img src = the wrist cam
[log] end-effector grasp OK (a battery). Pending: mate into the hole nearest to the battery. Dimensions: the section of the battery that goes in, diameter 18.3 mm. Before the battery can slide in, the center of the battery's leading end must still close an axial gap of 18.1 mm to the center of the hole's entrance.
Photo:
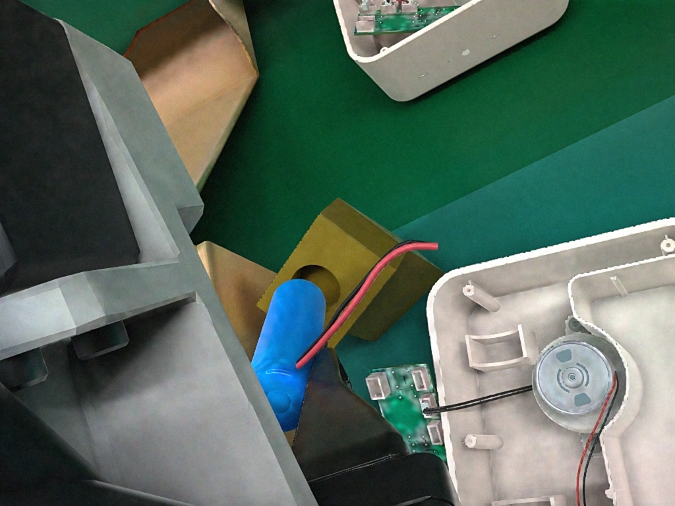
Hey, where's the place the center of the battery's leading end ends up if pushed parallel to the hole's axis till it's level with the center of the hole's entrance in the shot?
(314, 284)
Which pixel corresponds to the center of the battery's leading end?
(298, 303)
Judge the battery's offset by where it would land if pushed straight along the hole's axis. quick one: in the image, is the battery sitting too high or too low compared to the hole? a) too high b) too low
a
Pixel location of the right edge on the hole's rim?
(340, 292)
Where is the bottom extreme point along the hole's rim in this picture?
(315, 314)
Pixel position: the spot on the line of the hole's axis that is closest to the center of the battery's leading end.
(299, 308)
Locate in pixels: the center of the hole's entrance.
(314, 289)
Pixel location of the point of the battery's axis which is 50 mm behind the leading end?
(284, 373)
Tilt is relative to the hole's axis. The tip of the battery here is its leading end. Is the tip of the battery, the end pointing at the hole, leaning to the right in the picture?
No
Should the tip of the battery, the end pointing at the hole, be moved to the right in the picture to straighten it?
Yes
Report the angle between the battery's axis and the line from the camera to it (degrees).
22 degrees
